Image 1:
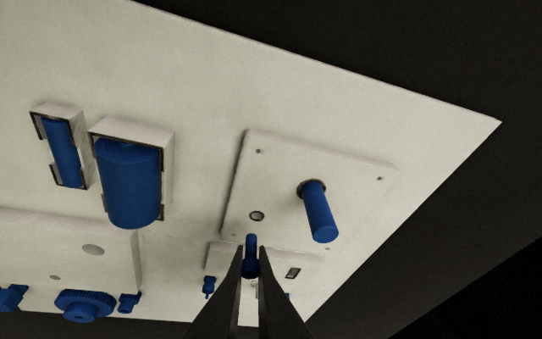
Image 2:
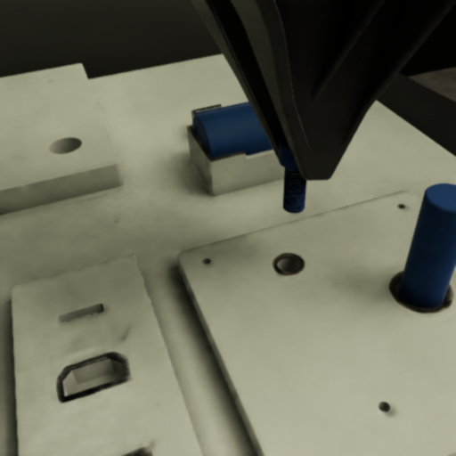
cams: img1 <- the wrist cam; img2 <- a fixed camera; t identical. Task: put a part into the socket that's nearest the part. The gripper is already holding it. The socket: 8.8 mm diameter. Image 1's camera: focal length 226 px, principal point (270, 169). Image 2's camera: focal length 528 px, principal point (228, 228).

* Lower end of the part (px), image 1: (251, 236)
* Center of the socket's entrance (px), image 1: (256, 216)
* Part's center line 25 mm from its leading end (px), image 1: (250, 269)
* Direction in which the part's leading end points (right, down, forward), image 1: [-0.04, -0.58, 0.81]
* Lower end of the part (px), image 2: (293, 207)
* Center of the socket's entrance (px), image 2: (288, 264)
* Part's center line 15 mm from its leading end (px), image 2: (295, 173)
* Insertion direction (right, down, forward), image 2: [0.06, 0.78, 0.62]
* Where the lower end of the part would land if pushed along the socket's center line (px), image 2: (292, 254)
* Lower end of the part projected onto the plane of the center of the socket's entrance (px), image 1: (252, 212)
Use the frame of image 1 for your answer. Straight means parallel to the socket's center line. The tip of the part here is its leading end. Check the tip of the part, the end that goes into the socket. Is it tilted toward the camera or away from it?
Away from it
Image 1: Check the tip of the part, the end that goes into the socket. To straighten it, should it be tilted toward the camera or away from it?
Toward the camera
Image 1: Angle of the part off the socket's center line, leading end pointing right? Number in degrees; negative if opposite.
-0.3
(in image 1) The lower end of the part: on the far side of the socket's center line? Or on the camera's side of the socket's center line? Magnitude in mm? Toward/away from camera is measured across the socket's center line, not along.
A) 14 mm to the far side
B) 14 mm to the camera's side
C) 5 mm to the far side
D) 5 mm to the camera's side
D
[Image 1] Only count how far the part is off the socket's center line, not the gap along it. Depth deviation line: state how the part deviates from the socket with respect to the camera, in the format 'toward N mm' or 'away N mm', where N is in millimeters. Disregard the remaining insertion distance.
toward 5 mm
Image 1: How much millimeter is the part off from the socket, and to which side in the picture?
4 mm to the left
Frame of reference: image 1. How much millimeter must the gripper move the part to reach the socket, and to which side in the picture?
4 mm to the right
